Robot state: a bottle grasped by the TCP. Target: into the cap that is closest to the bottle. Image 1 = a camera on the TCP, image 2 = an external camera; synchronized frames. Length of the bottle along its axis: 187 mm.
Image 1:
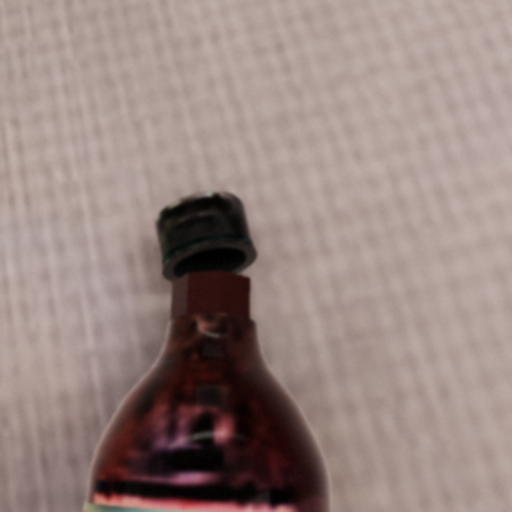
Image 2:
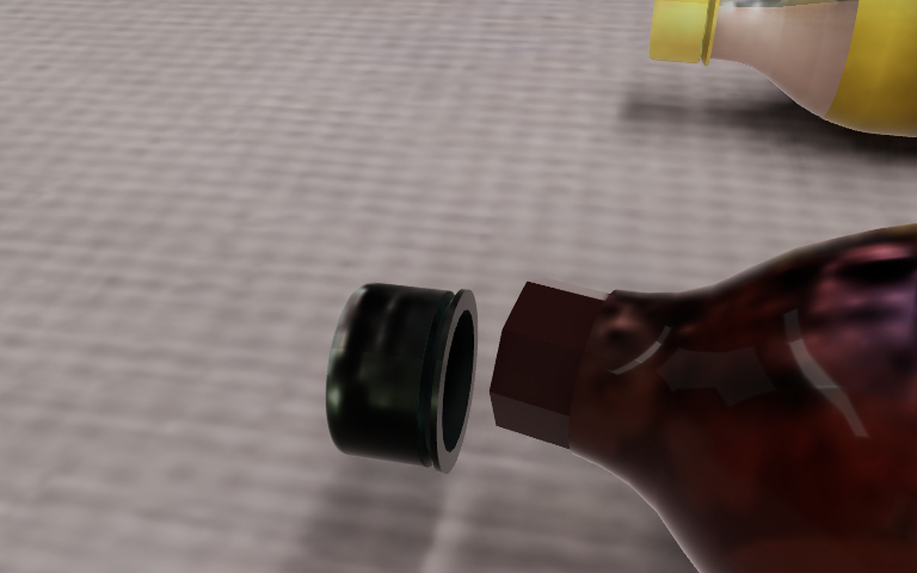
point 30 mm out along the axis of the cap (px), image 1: x=229, y=358
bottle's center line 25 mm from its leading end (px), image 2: x=684, y=395
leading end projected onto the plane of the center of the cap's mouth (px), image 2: x=456, y=342
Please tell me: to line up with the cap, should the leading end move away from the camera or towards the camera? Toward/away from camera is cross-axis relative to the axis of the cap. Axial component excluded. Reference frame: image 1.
away
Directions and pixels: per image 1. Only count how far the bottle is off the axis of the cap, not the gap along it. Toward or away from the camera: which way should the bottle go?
Away from the camera
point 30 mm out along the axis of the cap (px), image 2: x=648, y=404
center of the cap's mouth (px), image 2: x=459, y=380
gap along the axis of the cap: 10.1 mm
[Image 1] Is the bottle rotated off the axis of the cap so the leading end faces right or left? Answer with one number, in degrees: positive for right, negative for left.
12.8
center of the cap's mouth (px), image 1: x=209, y=264
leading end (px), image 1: x=214, y=285
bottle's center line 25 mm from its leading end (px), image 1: x=211, y=370
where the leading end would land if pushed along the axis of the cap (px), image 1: x=207, y=253
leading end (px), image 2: x=520, y=350
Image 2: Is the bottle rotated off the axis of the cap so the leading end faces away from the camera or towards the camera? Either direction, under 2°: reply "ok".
away
